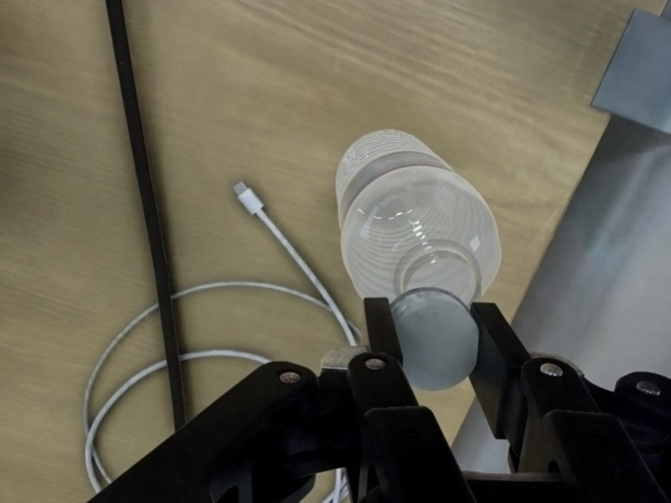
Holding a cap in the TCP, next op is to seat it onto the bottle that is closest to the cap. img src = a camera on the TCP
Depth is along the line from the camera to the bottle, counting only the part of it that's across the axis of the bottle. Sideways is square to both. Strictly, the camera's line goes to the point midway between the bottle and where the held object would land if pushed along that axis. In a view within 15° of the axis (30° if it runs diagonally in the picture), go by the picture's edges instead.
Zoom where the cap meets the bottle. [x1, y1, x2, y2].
[280, 220, 500, 440]
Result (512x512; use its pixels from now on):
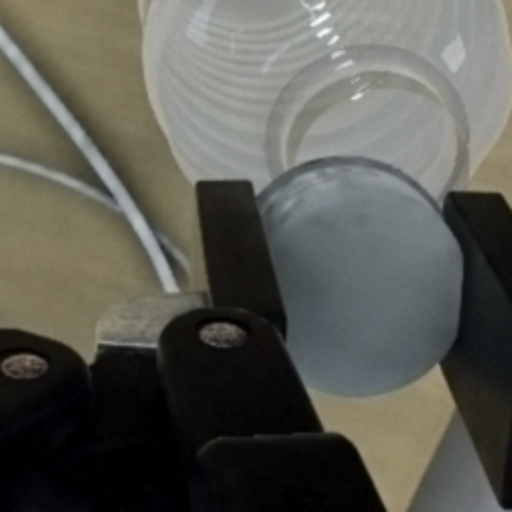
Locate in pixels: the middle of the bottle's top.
[371, 152]
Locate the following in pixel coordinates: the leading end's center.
[341, 265]
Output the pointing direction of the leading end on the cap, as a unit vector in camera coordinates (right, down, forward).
[-0.02, -0.15, 0.99]
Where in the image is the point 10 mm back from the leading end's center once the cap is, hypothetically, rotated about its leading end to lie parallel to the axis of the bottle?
[355, 304]
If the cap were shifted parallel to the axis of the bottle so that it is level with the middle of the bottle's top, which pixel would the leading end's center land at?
[308, 176]
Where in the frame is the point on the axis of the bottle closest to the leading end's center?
[414, 238]
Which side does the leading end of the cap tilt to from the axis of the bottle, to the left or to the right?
left
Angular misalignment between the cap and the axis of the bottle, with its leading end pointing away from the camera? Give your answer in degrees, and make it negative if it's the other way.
9
